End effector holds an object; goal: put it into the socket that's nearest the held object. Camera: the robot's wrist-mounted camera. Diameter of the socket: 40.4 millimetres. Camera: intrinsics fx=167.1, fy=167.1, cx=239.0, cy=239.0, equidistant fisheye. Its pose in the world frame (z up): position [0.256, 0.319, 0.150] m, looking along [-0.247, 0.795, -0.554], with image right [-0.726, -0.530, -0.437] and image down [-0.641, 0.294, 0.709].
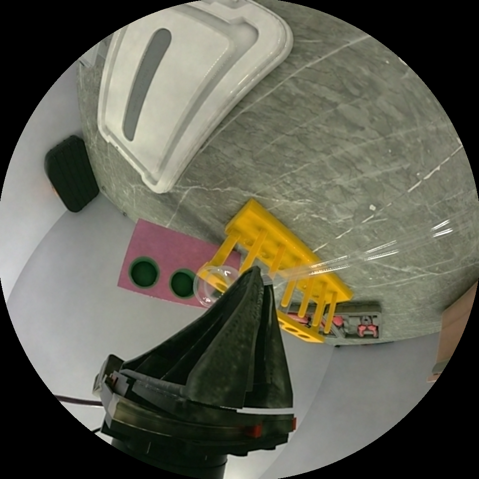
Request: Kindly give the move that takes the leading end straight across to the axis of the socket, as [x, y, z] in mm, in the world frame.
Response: [4.3, 0.0, -8.0]

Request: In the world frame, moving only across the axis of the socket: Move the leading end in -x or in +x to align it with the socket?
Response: +x

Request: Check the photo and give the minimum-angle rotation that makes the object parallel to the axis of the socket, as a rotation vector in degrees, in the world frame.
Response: [-4, 0, 5]

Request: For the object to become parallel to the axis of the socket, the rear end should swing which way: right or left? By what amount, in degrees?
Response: left, 7°

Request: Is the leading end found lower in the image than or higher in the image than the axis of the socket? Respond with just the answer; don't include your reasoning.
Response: lower

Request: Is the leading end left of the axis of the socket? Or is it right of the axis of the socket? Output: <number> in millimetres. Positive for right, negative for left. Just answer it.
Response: -0.4

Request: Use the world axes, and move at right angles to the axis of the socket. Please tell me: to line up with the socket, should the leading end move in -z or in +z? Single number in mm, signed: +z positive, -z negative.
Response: -8.0
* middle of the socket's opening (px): (184, 283)
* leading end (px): (212, 287)
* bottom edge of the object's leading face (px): (212, 308)
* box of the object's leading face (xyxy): [193, 266, 229, 307]
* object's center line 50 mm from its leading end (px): (251, 281)
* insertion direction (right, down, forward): [-0.53, 0.29, 0.80]
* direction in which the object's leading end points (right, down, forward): [-0.63, 0.29, 0.72]
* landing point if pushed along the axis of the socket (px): (183, 289)
